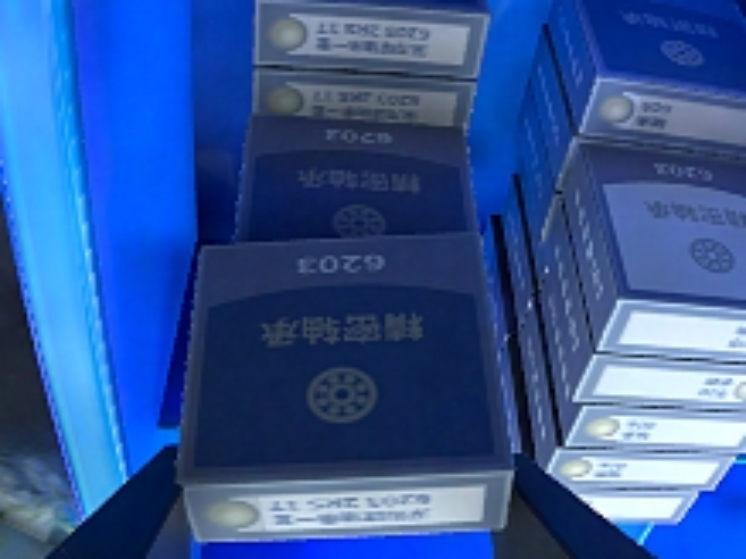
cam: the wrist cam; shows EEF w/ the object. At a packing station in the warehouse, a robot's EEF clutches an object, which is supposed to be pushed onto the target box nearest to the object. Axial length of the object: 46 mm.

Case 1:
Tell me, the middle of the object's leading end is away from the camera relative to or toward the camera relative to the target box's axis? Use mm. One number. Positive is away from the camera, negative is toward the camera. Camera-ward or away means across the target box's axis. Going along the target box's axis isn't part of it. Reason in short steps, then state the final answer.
Leading end at [342, 271], target box at [364, 95]
Gap along the axis ≈ 51.5 mm
Pushed straight on, it lands at [342, 87]
Its miss has a component of 8.2 px toward the camera
Scale that way ≈ 3.97 px/mm
Offset = 8.2 / 3.97 = 2.1 mm
So: -2.1
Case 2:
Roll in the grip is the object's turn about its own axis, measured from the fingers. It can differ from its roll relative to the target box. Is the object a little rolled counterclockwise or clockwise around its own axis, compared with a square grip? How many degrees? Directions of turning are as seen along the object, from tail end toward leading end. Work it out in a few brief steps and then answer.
Across its leading end, its midline runs from [207, 279] to [479, 266]
Square in the fingers, that would run from [205, 266] to [477, 278]
So it's rolled about 7° counterclockwise
So: counterclockwise, 7°
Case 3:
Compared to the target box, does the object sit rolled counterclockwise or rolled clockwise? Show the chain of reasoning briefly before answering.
Across its leading end, its midline runs from [207, 279] to [479, 266]
Matched to the target box, that would run from [205, 265] to [477, 279]
So it's rolled about 8° counterclockwise
So: counterclockwise
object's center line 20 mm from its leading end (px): [344, 365]
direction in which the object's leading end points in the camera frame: [-0.05, -0.79, 0.61]
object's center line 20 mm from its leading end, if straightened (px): [342, 367]
